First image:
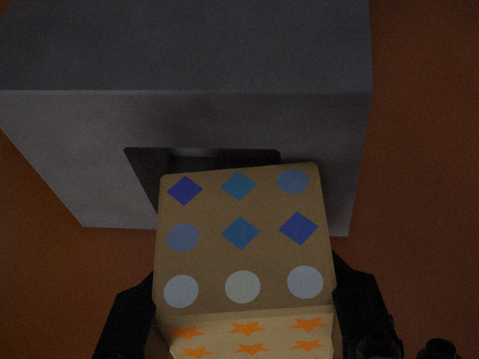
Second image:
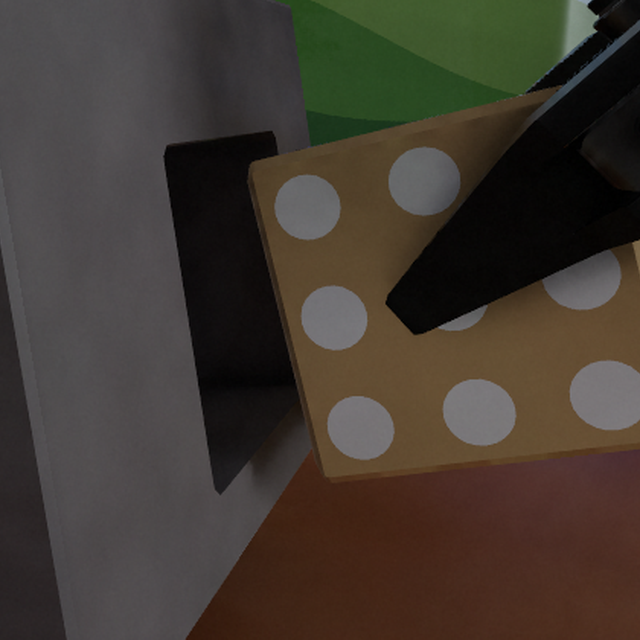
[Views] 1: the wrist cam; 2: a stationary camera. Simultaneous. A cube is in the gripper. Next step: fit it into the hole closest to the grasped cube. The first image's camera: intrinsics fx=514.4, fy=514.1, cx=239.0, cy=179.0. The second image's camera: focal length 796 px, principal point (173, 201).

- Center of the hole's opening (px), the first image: (211, 188)
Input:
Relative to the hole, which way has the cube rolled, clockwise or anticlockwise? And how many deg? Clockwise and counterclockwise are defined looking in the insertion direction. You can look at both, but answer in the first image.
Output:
0°
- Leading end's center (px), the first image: (244, 208)
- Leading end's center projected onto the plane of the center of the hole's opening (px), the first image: (245, 195)
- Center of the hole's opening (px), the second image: (250, 286)
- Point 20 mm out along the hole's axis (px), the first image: (204, 237)
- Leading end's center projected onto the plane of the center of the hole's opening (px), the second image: (275, 295)
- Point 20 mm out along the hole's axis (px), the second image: (361, 278)
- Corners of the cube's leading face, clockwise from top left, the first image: (159, 171), (316, 157), (313, 237), (187, 247)
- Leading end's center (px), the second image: (302, 293)
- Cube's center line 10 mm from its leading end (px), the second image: (355, 283)
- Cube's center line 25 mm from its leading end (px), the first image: (247, 268)
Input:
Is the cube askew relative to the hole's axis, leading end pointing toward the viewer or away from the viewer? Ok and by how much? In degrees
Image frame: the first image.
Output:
7° away
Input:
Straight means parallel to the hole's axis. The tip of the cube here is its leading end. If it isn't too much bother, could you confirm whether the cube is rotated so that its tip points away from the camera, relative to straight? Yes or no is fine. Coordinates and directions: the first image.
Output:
Yes
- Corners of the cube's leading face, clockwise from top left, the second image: (239, 165), (292, 153), (347, 384), (317, 487)
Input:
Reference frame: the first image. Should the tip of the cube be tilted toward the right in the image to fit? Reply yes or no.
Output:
yes
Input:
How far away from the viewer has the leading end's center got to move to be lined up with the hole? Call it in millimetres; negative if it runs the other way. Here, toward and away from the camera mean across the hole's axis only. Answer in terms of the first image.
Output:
-2.3
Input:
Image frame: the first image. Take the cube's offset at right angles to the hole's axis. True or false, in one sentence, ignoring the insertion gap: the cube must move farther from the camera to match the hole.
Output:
False, it must not move farther from the camera.
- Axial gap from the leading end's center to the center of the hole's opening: 5.5 mm
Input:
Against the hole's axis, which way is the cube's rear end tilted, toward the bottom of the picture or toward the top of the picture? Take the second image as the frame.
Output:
Up
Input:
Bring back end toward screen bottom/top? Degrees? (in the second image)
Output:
Toward screen bottom, 7°
